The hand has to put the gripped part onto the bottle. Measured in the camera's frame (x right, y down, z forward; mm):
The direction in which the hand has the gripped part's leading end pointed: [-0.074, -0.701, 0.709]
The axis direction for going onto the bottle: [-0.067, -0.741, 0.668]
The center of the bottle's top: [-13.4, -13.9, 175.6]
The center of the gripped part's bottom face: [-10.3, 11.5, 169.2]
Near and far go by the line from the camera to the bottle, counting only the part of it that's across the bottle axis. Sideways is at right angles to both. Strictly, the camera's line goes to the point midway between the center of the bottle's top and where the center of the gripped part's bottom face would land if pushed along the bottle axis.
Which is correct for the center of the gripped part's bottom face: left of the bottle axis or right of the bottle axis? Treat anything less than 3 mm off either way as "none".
none
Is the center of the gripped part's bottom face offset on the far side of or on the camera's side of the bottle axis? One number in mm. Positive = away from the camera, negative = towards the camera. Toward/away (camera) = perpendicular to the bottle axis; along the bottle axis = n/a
12.2
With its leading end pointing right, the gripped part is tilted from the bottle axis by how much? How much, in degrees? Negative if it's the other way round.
0
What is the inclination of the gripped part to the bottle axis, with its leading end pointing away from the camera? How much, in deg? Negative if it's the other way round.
3
